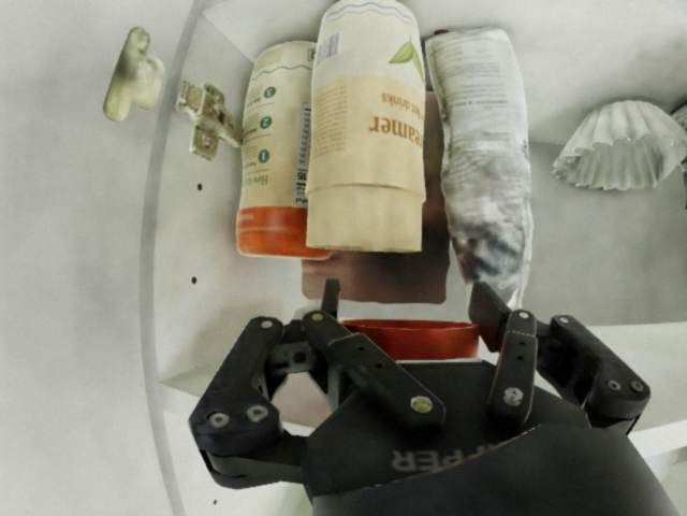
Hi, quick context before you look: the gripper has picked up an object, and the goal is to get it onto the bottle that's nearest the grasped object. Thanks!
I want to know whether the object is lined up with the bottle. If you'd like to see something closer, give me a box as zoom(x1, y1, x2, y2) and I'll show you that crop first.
zoom(280, 110, 660, 490)
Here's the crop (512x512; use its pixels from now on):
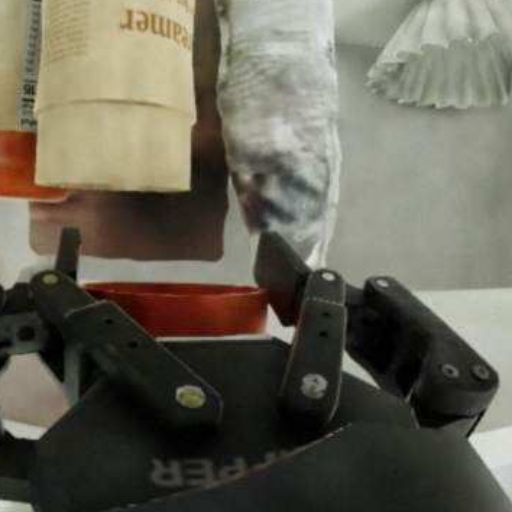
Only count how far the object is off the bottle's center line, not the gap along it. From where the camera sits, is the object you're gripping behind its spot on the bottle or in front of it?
In front
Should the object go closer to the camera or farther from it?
Farther
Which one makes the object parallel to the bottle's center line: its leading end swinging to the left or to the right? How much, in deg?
1° right
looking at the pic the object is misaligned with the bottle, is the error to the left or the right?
to the right
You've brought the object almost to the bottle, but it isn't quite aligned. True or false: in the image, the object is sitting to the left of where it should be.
False
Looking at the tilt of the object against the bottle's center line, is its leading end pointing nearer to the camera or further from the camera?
further
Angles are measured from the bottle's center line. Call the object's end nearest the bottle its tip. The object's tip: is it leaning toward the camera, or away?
away
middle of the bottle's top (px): (113, 187)
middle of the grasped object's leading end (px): (173, 287)
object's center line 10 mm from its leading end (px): (171, 312)
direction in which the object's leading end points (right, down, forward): [0.04, -0.99, 0.14]
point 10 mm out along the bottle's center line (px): (112, 210)
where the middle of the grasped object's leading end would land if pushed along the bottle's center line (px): (177, 187)
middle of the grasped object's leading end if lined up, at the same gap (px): (109, 274)
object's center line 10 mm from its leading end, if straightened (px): (171, 312)
